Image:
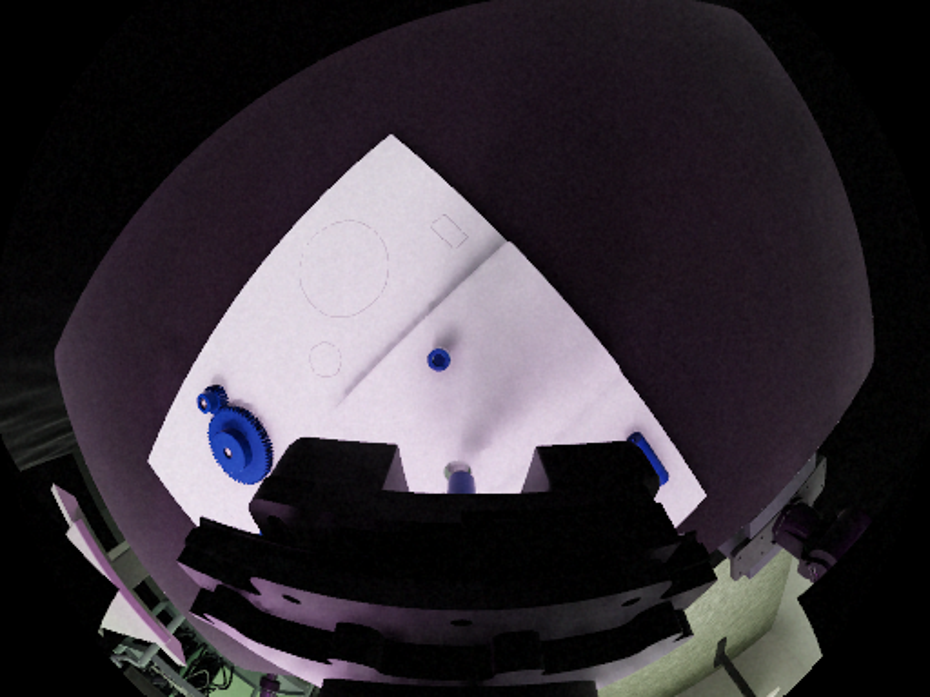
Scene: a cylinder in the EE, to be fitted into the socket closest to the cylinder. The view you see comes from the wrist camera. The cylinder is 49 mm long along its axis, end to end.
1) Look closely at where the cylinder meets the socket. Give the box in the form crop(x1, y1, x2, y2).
crop(390, 360, 580, 550)
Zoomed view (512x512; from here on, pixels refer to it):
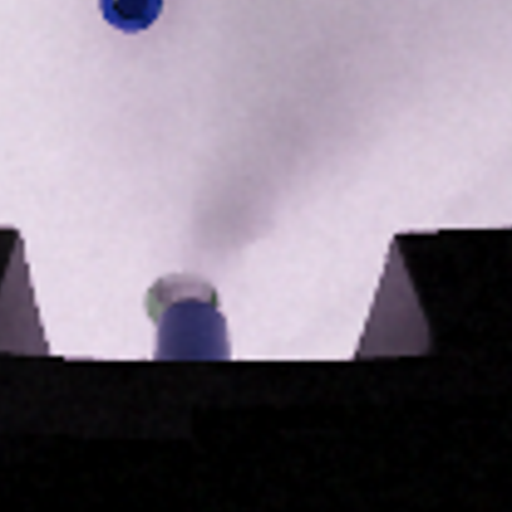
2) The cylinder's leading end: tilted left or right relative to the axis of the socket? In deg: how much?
0 degrees
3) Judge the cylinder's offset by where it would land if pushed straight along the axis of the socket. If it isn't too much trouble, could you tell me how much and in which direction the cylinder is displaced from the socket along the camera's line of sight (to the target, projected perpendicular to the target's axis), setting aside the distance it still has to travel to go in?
3.1 mm toward the camera
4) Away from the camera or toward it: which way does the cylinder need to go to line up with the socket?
away
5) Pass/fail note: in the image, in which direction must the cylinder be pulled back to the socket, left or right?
Left
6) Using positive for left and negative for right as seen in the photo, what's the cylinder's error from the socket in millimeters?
-2.4 mm
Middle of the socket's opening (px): (181, 304)
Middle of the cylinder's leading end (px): (192, 329)
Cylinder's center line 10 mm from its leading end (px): (192, 353)
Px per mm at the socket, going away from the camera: 3.8
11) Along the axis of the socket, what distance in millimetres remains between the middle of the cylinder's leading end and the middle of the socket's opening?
Can't tell exactly from this far: roughly 1 to 23 mm. A closer look would settle it.
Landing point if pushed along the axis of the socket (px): (192, 292)
